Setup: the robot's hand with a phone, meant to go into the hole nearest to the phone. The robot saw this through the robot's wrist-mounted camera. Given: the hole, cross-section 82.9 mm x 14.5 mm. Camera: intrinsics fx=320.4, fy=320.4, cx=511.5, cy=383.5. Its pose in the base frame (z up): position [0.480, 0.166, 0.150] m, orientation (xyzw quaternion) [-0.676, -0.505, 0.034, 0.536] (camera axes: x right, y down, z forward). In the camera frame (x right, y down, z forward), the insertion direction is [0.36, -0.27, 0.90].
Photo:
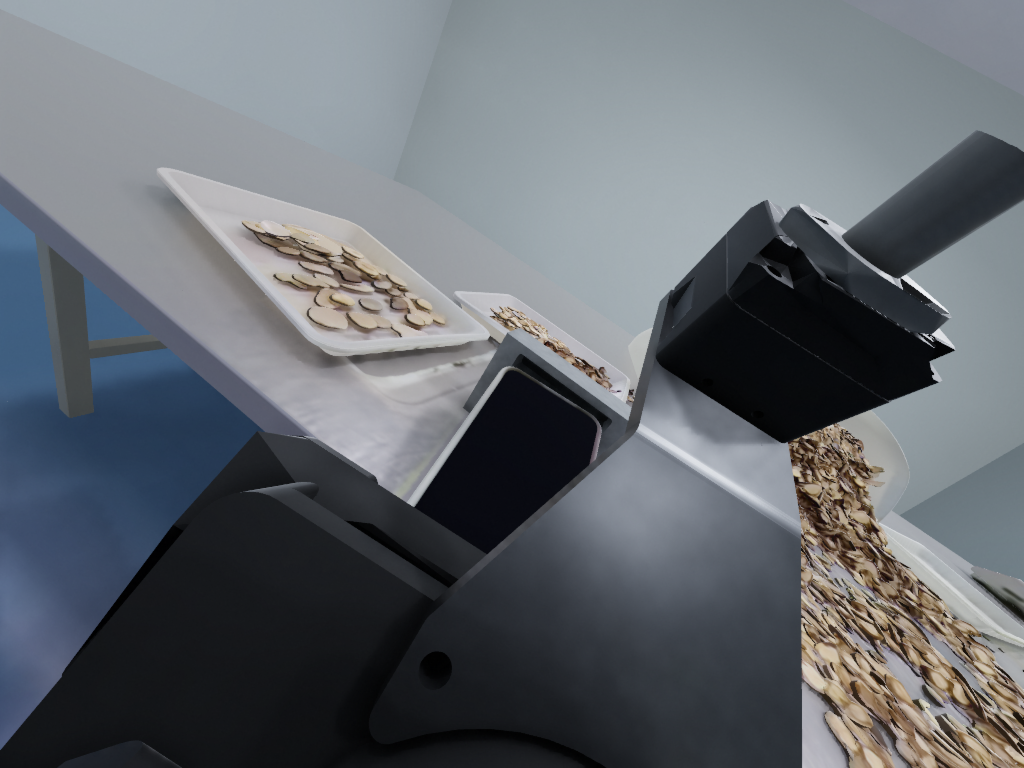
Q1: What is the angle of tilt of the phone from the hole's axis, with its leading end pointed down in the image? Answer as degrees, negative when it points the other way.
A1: -19
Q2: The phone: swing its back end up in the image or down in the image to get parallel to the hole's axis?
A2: Up
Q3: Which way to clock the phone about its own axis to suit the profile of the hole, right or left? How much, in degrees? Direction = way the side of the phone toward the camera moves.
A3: 1° left
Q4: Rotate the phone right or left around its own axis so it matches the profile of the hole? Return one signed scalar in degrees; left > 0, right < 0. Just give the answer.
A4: +1
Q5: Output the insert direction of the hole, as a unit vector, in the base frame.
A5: [-0.52, 0.85, 0.00]
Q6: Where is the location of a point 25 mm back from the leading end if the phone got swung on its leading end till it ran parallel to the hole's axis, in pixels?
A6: [543, 407]
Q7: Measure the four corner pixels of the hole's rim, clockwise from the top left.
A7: [519, 352], [613, 421], [600, 435], [510, 367]
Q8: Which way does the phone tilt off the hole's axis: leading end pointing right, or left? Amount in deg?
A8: 1° right
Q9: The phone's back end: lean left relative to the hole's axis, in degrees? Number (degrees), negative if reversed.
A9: +1
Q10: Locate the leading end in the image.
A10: [552, 395]
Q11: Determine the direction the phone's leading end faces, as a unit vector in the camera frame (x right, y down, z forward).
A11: [0.35, -0.57, 0.74]
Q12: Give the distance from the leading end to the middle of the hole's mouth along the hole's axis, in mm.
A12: 10.8
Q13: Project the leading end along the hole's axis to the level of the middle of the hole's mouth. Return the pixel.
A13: [556, 391]
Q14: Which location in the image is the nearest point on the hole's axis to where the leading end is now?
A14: [556, 398]
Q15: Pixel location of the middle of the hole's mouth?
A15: [559, 393]
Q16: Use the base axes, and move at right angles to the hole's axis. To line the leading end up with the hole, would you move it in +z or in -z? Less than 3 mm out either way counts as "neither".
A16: neither
